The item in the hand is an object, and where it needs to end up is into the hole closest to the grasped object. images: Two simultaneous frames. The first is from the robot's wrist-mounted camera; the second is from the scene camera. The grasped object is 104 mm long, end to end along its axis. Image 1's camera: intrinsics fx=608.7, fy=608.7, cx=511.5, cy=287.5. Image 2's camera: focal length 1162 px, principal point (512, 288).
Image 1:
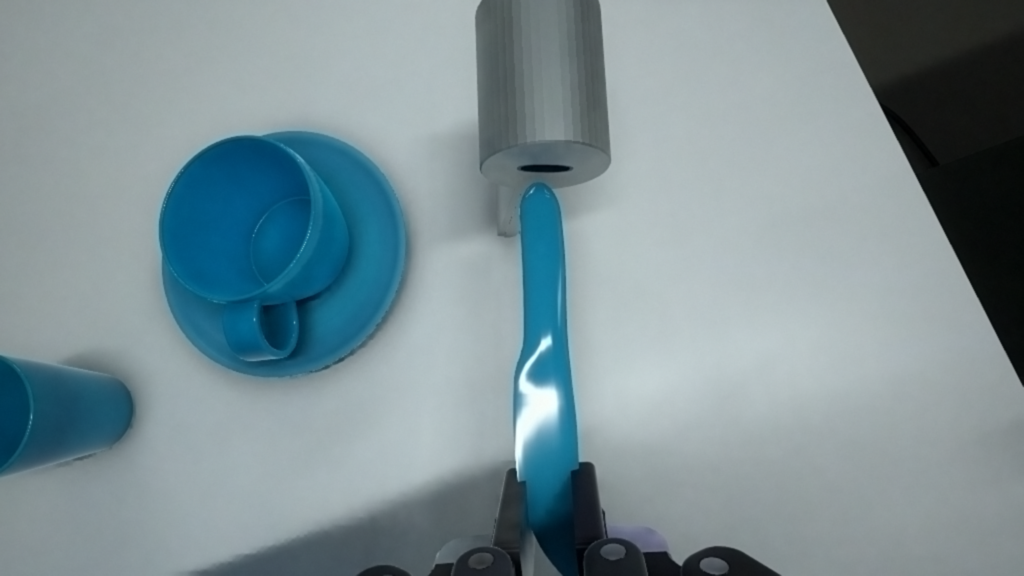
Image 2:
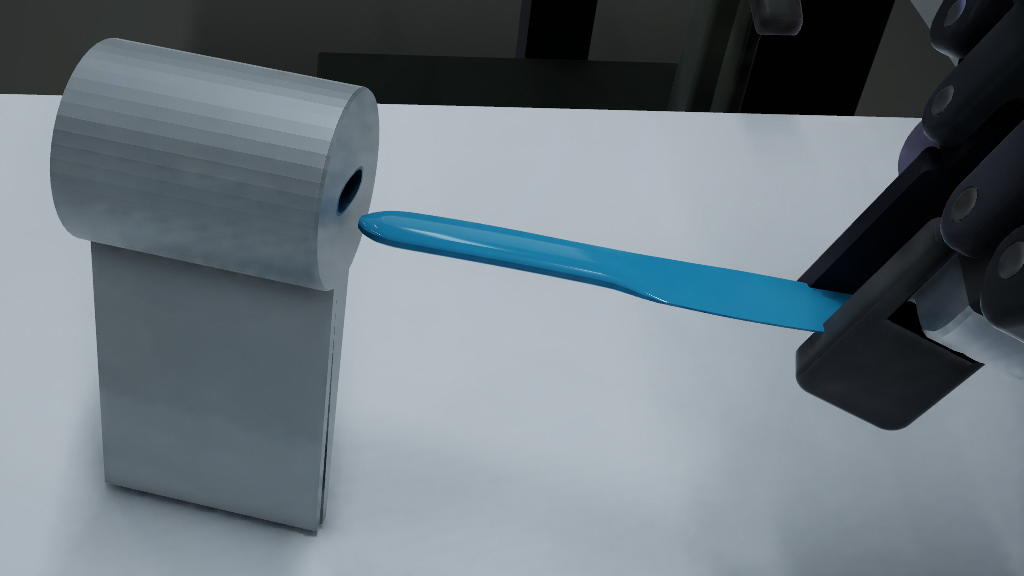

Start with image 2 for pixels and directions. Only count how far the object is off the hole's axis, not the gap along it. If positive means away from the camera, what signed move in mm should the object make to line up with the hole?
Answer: -1 mm

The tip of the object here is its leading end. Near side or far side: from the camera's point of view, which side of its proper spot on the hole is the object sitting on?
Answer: Far side

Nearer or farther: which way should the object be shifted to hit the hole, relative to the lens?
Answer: Nearer

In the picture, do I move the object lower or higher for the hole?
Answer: Move it higher in the picture.

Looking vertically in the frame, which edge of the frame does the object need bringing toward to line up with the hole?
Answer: The top edge
